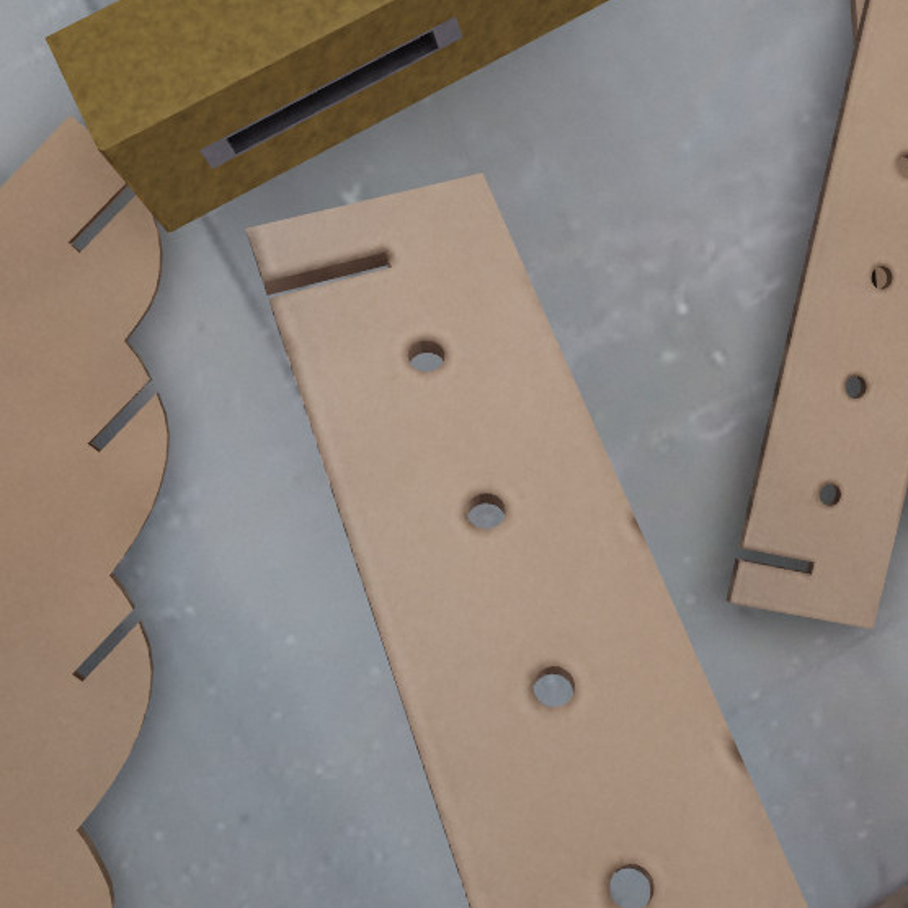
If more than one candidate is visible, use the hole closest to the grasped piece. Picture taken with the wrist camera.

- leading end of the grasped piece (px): [368, 206]
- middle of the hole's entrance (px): [334, 92]
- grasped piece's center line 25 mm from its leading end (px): [422, 347]
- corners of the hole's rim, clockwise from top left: [225, 139], [432, 30], [438, 47], [235, 154]
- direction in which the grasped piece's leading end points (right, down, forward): [-0.38, -0.84, 0.38]
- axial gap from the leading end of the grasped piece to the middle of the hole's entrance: 0.0225 m
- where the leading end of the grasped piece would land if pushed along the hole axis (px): [307, 102]
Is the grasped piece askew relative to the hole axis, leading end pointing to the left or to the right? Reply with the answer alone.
right
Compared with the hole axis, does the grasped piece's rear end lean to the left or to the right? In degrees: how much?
7° left
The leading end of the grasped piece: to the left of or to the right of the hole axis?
left
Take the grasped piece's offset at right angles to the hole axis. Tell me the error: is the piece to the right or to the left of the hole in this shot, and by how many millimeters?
To the left, 4.3 millimeters
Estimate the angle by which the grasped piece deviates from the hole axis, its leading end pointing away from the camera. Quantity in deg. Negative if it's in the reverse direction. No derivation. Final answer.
0
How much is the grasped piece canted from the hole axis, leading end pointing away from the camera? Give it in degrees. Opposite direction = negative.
0
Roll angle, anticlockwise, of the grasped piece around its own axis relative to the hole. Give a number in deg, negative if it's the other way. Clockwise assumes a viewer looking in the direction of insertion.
-14
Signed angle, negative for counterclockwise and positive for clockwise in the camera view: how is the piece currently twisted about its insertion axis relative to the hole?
14°
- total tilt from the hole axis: 7°
